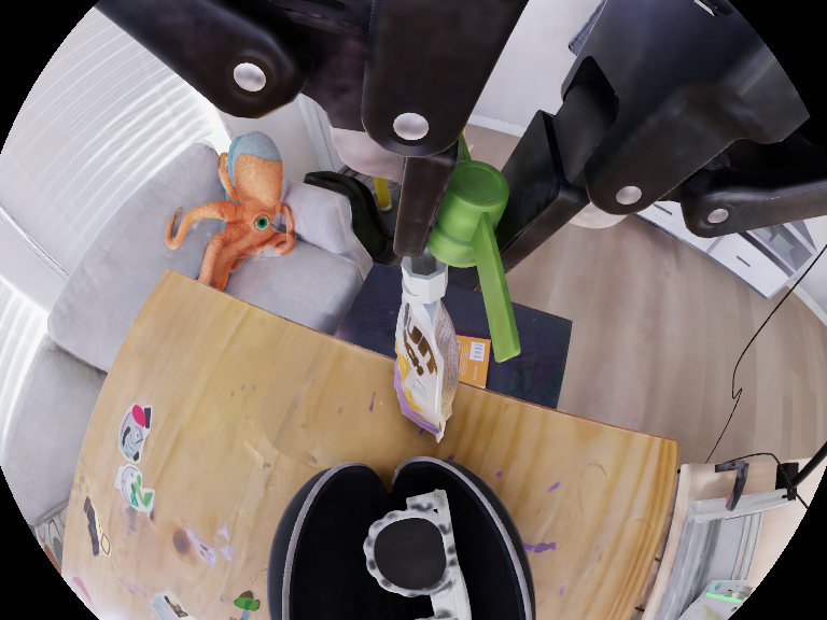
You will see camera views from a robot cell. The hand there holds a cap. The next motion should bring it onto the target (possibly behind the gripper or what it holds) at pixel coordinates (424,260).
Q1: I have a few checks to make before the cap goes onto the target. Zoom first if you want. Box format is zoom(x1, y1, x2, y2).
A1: zoom(360, 140, 550, 330)
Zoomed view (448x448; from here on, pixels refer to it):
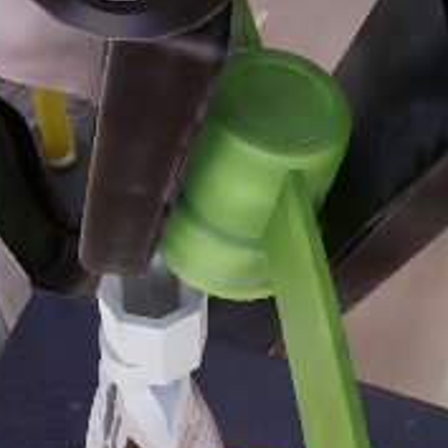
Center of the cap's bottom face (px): (233, 224)
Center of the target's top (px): (153, 283)
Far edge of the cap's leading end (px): (232, 156)
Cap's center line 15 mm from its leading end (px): (264, 134)
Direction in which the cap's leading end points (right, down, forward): [-0.06, 0.32, 0.95]
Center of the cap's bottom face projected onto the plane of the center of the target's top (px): (229, 271)

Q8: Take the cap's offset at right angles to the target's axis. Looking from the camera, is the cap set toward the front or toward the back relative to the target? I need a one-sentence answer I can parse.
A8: It is set toward the back.

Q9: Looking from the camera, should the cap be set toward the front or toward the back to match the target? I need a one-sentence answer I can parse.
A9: It should be set toward the front.

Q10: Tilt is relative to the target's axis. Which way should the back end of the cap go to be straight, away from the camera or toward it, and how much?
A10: Away from the camera, 10 degrees.

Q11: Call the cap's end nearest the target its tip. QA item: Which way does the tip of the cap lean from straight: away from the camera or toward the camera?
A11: The tip leans 10° away from the camera.

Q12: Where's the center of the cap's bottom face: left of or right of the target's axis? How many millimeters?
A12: 8.6 mm right

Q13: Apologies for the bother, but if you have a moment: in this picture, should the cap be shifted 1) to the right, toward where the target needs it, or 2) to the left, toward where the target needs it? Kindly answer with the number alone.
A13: 2

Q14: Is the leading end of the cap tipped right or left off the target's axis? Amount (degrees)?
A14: 8° left

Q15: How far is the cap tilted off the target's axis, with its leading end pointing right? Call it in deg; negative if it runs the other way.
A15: -8
